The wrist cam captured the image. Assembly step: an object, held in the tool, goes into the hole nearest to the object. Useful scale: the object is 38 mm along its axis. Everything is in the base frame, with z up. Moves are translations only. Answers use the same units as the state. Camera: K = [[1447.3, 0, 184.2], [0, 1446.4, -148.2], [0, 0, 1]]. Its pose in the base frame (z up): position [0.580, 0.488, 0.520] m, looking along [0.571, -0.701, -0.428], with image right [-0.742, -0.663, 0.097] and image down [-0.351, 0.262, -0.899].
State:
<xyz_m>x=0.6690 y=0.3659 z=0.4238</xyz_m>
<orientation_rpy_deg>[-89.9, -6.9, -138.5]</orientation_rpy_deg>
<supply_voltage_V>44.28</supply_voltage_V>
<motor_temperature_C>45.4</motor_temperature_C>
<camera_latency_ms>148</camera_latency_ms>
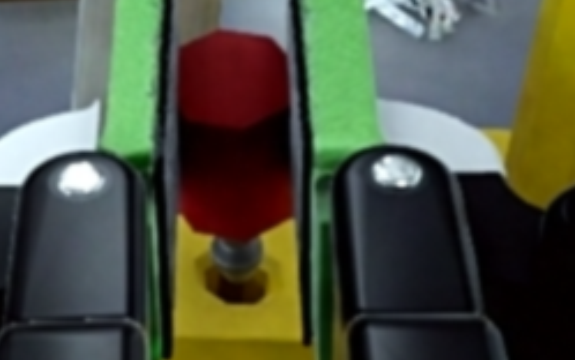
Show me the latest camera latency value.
148 ms

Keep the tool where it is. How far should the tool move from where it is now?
x=0.0000 y=0.0000 z=0.0000

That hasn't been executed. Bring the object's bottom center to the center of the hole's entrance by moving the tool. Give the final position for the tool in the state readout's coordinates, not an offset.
x=0.6701 y=0.3641 z=0.4218
